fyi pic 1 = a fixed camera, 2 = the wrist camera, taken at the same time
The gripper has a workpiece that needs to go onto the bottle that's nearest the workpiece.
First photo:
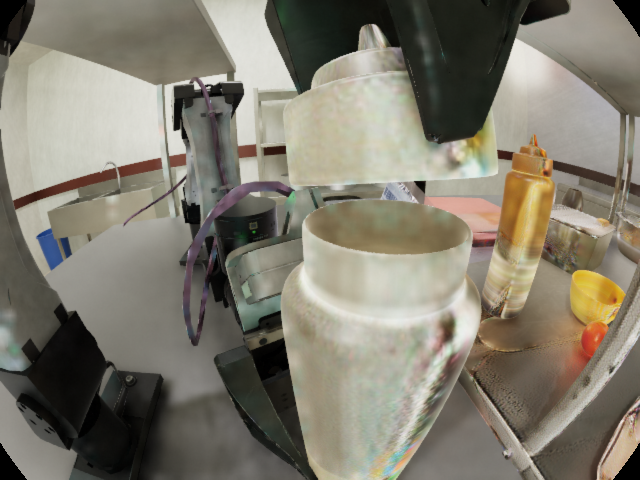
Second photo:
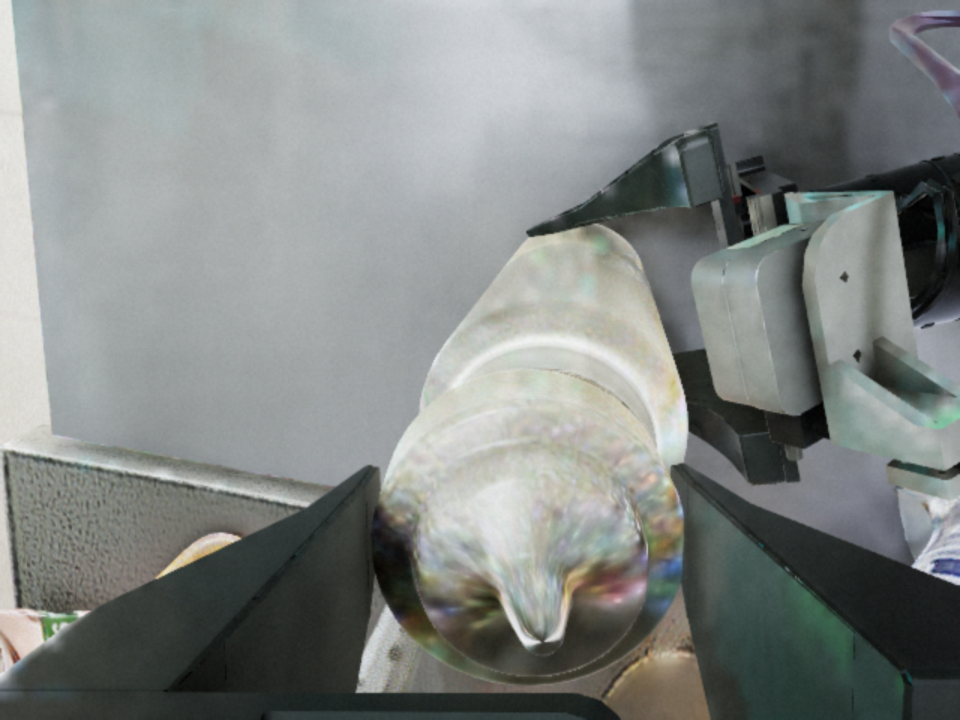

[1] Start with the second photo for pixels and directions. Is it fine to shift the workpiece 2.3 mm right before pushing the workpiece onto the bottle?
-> No. Tilt the workpiece's back end 6.8° left and 3.7° farther from the camera, pivoting on its leading end. Then make that move, and push it straight on.
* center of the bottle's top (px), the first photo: (388, 219)
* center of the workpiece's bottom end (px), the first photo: (393, 174)
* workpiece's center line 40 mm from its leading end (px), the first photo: (376, 44)
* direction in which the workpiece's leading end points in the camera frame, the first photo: [0.11, 0.96, 0.27]
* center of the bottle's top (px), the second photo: (541, 474)
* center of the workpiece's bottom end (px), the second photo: (524, 502)
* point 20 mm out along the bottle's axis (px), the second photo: (533, 517)
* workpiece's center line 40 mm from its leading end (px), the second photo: (531, 616)
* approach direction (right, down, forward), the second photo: [0.16, -0.29, 0.94]
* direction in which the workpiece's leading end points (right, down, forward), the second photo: [0.03, -0.25, 0.97]
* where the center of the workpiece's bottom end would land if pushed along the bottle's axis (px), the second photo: (531, 473)
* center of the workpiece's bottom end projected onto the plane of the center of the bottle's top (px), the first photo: (391, 221)

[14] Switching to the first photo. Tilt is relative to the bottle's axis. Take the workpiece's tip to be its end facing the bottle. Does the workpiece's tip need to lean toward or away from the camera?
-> It needs to lean away from the camera.

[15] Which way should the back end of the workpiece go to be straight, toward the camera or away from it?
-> Toward the camera, by 4.9°.
